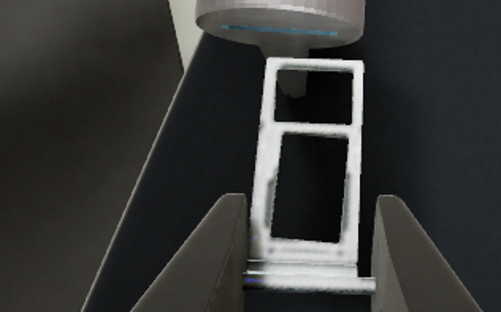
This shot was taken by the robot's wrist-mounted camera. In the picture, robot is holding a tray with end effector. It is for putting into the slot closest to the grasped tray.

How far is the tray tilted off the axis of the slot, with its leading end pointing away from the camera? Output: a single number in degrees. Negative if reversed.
8

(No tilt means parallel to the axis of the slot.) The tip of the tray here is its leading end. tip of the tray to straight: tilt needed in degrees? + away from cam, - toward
-8°

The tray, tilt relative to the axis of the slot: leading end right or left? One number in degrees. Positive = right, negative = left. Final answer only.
-1
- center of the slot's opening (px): [279, 30]
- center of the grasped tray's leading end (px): [315, 59]
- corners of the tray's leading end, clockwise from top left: [266, 55], [363, 60], [362, 62], [267, 58]
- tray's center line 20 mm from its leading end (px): [308, 194]
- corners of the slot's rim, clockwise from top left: [227, 25], [329, 31], [329, 35], [229, 28]
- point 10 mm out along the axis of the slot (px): [273, 93]
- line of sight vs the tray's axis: 71°
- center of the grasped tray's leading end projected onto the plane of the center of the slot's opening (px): [317, 28]
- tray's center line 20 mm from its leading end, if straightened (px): [304, 196]
